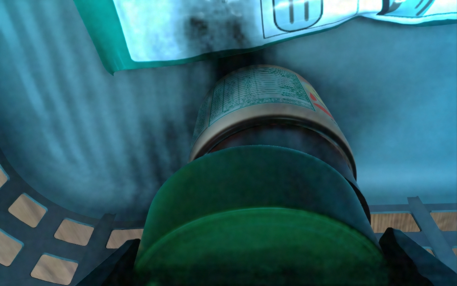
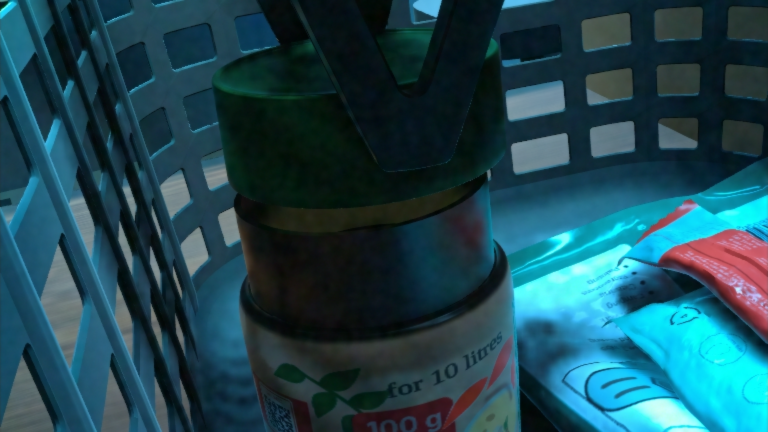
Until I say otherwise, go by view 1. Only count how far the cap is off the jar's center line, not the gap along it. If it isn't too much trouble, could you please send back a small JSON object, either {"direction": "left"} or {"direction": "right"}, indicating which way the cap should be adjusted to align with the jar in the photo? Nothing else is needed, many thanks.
{"direction": "right"}
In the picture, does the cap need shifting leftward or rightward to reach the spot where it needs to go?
It needs shifting rightward.
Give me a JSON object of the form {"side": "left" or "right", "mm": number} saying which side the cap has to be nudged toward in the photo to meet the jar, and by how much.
{"side": "right", "mm": 7.9}
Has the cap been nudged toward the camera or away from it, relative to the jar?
Toward it
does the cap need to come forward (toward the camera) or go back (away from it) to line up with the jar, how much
back, 4.5 mm
